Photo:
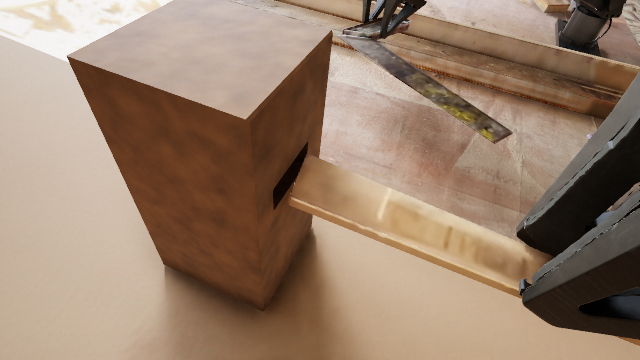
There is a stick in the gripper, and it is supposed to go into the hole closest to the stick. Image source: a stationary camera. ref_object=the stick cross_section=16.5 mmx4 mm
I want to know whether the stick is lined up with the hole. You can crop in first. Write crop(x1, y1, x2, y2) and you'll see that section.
crop(220, 0, 570, 350)
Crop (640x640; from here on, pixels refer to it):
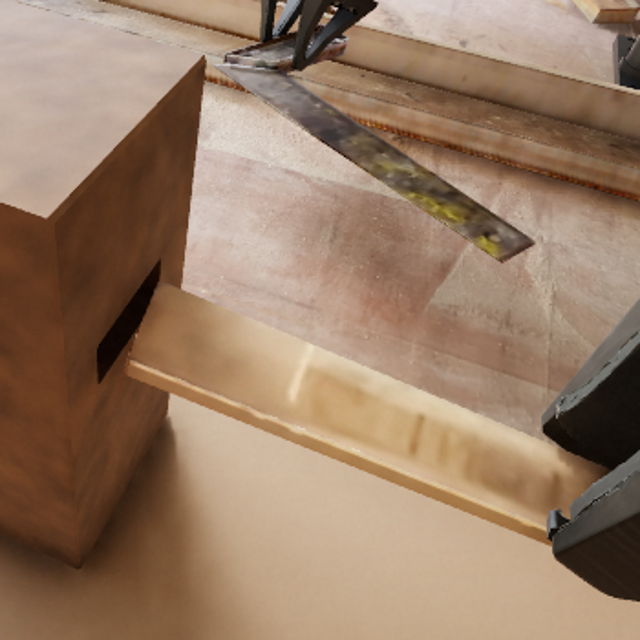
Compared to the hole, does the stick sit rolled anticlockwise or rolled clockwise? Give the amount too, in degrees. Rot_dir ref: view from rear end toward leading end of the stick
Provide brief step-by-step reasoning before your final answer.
Across its leading end, its midline runs from [116, 361] to [157, 287]
Matched to the hole, that would run from [116, 360] to [157, 287]
So it's rolled about 1° anticlockwise
=> Anticlockwise, 1°
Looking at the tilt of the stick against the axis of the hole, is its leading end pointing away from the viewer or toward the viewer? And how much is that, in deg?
Toward, 7°
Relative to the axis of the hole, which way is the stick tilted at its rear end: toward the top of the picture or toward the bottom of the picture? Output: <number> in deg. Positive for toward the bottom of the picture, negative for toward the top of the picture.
1
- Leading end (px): [137, 322]
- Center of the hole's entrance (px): [130, 319]
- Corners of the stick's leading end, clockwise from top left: [159, 278], [155, 295], [114, 369], [117, 353]
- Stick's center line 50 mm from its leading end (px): [462, 451]
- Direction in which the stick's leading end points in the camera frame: [-0.93, -0.37, 0.09]
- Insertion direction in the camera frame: [-0.91, -0.34, 0.21]
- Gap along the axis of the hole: 2.0 mm
